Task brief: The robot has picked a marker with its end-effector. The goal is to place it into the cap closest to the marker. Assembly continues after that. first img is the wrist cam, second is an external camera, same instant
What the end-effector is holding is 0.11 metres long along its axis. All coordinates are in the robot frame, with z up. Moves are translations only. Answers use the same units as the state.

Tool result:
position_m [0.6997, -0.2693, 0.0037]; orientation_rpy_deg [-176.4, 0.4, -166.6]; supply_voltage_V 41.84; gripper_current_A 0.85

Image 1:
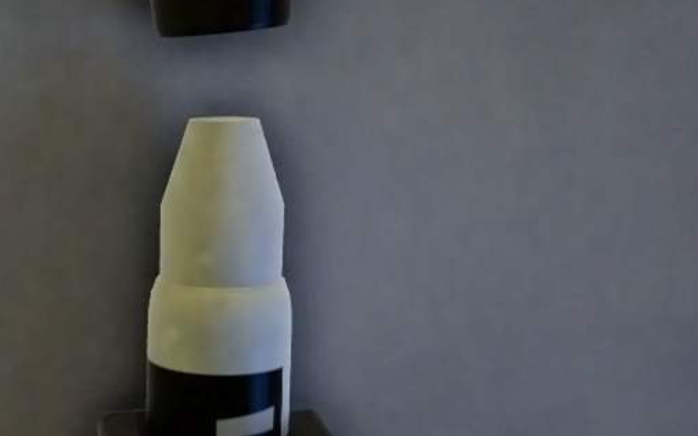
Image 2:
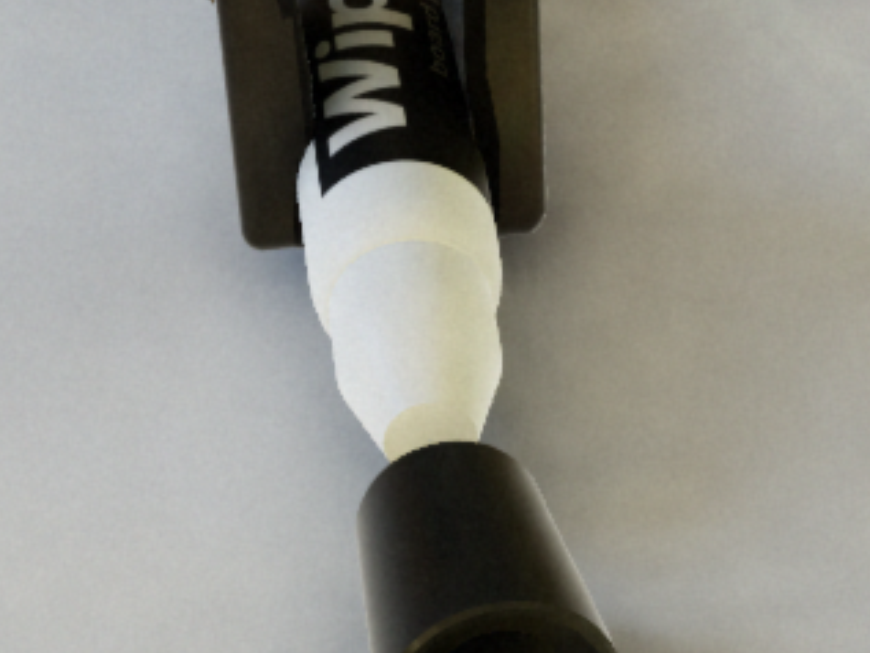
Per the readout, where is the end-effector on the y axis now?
-0.2693 m

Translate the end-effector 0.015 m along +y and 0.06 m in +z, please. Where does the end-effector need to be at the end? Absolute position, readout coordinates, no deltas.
[0.6997, -0.2543, 0.0637]
